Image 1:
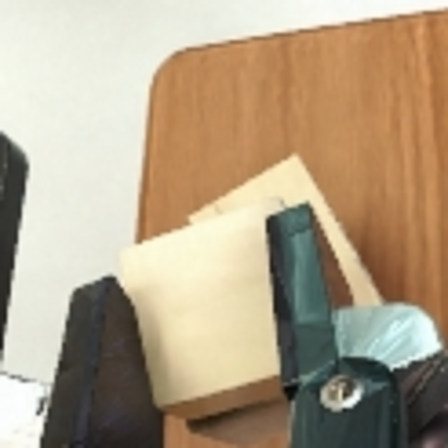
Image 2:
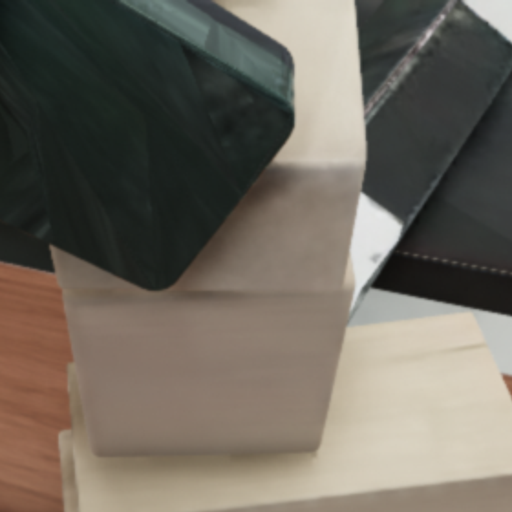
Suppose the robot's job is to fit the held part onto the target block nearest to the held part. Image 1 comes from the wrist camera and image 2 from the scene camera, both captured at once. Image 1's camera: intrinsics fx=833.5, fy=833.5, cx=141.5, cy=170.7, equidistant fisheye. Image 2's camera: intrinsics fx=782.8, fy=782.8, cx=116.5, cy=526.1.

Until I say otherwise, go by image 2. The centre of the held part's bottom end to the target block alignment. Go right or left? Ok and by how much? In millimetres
Left, 0.2 mm

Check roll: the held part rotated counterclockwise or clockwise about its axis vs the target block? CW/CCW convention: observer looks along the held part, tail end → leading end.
Clockwise

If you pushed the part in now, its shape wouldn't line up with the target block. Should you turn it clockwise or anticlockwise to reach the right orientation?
Turn it anticlockwise.
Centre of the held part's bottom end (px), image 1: [241, 323]
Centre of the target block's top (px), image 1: [239, 325]
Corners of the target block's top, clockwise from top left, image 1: [144, 280], [289, 217], [346, 374], [186, 435]
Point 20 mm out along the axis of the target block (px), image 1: [198, 294]
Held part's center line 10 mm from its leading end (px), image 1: [222, 308]
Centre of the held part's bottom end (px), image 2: [205, 199]
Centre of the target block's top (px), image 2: [203, 198]
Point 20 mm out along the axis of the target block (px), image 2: [205, 5]
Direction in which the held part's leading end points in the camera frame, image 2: [0.09, 0.51, 0.85]
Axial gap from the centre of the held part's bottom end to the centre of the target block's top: 0.2 mm
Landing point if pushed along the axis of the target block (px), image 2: [205, 201]
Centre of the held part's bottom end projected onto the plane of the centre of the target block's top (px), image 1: [242, 323]
